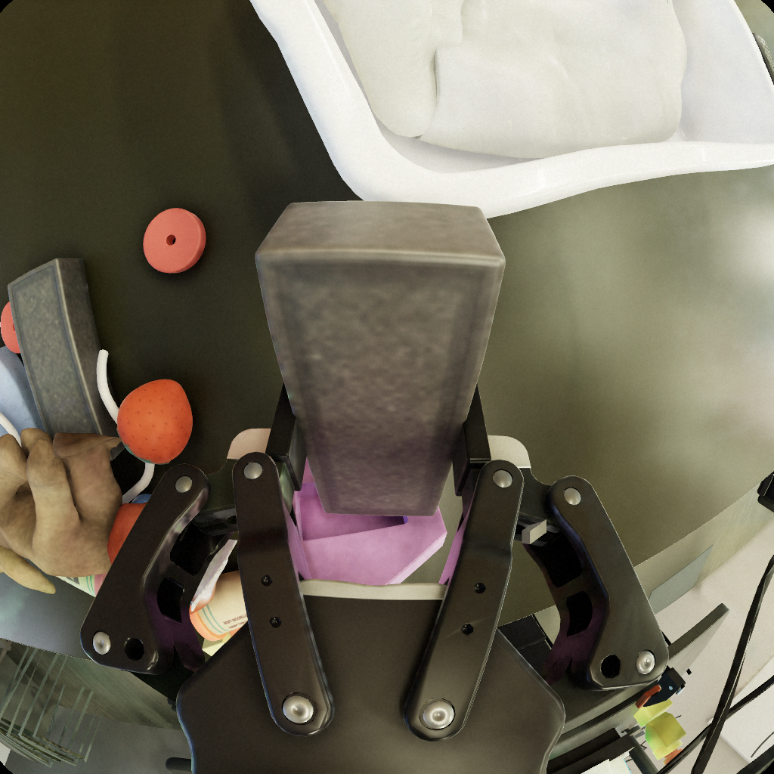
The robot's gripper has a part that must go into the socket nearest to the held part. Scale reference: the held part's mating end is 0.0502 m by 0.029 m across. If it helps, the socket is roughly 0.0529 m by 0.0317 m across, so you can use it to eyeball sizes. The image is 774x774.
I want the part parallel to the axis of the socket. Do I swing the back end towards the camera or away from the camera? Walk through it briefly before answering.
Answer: If it were straight, the part would be seen about 30° from end-on
It's seen about 26° from end-on
Its back end leans 30 - 26 = 4° towards the camera, so its leading end points away from the camera
=> away
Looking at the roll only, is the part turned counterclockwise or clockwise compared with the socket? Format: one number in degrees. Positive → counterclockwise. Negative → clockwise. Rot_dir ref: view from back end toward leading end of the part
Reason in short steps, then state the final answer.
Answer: Across its leading end, its midline runs from (327, 486) to (433, 489)
Matched to the socket, that would run from (327, 497) to (432, 478)
So it's rolled about 13° clockwise
=> -13
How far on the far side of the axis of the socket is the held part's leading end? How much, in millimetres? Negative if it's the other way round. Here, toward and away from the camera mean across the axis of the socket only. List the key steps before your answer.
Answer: Leading end at (380, 488), socket at (348, 504)
Gap along the axis ≈ 11.8 mm
Pushed straight in, it lands at (380, 500)
Its miss has a component of 1.0 px away from the camera
Scale that way ≈ 1.79 px/mm
Offset = 1.0 / 1.79 = 0.6 mm
=> 0.6
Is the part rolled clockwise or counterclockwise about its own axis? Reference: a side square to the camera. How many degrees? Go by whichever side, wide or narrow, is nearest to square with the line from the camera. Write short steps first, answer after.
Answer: Across its leading end, its midline runs from (327, 486) to (433, 489)
Square to the camera, that would run from (327, 487) to (433, 488)
So it's rolled about 2° clockwise
=> clockwise, 2°
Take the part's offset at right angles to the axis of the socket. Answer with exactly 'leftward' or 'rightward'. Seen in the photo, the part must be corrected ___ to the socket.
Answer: leftward
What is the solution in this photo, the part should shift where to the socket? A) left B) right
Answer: A
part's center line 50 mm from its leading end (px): (380, 425)
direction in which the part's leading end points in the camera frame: [-0.02, 0.67, 0.74]
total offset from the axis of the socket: 15.9 mm
